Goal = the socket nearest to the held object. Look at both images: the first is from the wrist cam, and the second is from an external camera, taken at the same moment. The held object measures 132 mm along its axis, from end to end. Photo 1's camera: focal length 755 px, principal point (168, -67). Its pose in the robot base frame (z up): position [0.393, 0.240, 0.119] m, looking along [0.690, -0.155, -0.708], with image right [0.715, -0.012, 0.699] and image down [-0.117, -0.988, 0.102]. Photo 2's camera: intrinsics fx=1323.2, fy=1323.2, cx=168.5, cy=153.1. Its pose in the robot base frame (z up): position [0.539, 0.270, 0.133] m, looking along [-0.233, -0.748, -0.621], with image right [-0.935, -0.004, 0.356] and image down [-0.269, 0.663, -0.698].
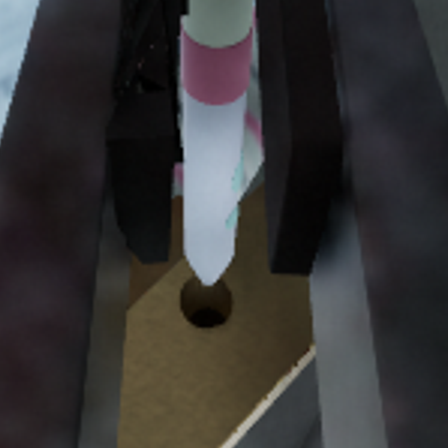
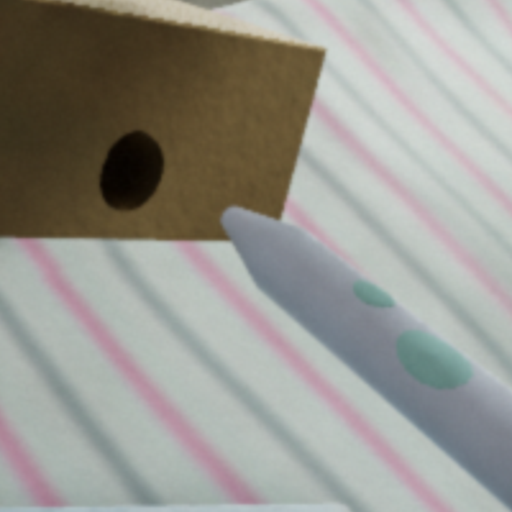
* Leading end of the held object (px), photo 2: (231, 217)
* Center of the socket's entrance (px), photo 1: (206, 300)
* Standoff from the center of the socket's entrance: 20.2 mm
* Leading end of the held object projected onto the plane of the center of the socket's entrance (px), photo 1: (209, 300)
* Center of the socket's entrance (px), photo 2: (132, 171)
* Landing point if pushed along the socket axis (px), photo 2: (129, 168)
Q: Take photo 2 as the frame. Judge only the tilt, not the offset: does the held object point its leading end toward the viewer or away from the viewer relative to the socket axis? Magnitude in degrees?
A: 7 degrees away
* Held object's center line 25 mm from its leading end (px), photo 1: (210, 212)
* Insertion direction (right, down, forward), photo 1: [0.05, 0.60, 0.80]
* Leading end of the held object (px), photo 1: (208, 277)
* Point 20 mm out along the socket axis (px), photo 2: (232, 219)
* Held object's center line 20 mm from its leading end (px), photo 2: (324, 294)
